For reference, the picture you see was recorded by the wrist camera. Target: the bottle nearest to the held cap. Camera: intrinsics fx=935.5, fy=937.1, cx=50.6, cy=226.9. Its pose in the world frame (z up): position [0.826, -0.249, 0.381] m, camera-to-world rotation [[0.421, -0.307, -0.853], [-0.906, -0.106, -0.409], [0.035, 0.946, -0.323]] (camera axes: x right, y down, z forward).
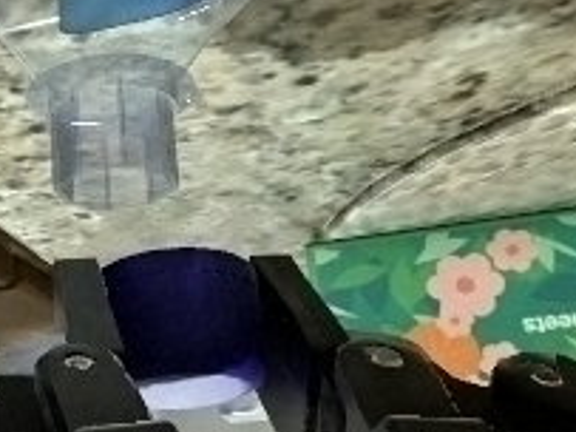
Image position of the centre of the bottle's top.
(116, 188)
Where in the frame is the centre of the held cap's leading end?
(172, 279)
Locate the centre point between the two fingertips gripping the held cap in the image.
(168, 312)
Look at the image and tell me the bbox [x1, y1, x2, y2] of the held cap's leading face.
[91, 246, 255, 307]
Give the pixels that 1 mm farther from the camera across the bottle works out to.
1.9
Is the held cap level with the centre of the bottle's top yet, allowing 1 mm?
No
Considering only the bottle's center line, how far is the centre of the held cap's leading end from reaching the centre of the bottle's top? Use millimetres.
18.7 mm
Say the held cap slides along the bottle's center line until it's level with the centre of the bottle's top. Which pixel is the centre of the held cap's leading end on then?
(164, 182)
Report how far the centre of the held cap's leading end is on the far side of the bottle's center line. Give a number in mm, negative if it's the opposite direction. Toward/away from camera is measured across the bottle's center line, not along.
-1.3
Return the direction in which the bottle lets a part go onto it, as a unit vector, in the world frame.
[0.00, 0.00, -1.00]
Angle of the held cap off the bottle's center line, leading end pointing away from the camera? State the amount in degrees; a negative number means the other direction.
+6
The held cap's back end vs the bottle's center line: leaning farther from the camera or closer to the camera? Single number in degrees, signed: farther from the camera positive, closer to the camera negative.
-6
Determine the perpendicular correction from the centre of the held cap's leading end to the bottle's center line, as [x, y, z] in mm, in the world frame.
[-5.8, 7.0, 0.0]
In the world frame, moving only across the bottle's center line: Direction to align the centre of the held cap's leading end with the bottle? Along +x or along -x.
-x
